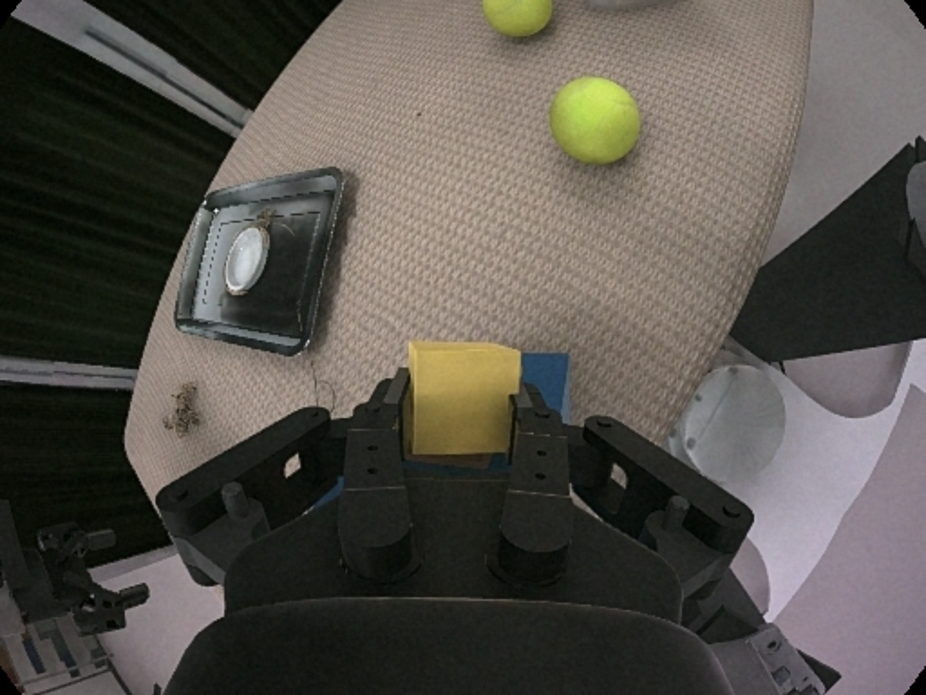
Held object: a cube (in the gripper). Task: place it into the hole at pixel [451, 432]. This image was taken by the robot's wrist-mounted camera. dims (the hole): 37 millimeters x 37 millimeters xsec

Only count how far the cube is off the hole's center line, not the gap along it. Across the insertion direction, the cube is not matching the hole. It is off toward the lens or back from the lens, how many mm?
Toward the lens, 21.7 mm.
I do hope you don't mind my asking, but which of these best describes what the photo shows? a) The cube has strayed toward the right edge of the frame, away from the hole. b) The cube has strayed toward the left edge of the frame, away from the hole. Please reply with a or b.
a
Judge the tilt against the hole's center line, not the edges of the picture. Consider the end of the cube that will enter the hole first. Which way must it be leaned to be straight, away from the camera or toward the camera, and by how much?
Away from the camera, 18°
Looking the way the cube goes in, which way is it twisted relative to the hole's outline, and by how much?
Counterclockwise, 29°
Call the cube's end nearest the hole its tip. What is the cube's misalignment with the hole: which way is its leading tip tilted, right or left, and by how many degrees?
Left, 11 degrees
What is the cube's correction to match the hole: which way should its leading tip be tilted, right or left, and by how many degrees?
Right, 11 degrees
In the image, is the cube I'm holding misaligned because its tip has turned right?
No
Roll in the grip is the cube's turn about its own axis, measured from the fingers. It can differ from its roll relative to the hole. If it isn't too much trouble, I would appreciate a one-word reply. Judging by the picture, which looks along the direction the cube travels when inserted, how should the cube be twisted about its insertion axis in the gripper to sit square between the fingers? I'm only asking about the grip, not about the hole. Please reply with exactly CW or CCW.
CW
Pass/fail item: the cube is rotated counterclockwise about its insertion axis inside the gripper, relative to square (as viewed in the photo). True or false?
True
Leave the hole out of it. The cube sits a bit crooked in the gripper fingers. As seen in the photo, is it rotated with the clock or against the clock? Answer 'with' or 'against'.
against
